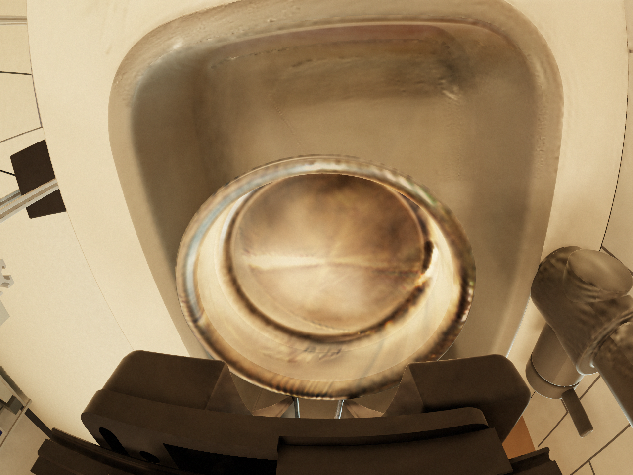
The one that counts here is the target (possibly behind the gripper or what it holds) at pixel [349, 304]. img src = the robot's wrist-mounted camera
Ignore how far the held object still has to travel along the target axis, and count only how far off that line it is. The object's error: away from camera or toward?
Toward the camera.
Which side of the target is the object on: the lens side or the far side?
the lens side
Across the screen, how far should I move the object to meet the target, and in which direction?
9.7 mm to the right
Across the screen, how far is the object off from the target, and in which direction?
9.7 mm to the left
